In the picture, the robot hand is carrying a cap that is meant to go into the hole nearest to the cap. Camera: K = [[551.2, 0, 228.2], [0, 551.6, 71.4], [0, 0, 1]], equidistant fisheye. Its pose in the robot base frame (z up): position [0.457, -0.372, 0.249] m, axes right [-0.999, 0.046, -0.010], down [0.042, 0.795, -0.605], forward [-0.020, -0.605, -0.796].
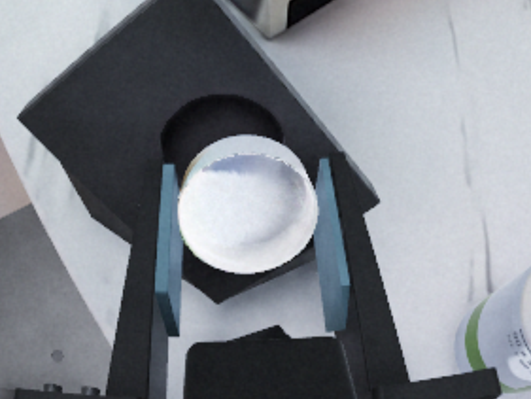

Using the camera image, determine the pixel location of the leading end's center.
(245, 193)

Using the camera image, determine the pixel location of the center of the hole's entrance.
(222, 152)

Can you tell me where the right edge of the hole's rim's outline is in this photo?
(285, 148)

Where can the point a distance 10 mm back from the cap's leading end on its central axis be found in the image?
(246, 210)

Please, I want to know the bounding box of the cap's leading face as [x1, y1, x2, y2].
[181, 134, 308, 246]

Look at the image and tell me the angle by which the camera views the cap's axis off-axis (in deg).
29

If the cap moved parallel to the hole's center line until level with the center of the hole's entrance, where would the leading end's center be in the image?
(243, 168)

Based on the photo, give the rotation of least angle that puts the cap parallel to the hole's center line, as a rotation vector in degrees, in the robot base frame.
[-5, 0, 0]

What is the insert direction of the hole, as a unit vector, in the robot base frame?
[-0.01, -0.85, -0.53]

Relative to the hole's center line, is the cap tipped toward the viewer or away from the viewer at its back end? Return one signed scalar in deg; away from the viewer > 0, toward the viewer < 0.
-5

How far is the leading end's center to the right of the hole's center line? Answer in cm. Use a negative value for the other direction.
0.63

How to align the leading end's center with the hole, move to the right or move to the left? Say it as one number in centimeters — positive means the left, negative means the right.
0.63

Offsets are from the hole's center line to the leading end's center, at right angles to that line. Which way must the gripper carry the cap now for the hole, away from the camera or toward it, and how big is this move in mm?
Toward the camera, 6.2 mm.

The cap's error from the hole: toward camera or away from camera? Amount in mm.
Away from camera, 6.2 mm.
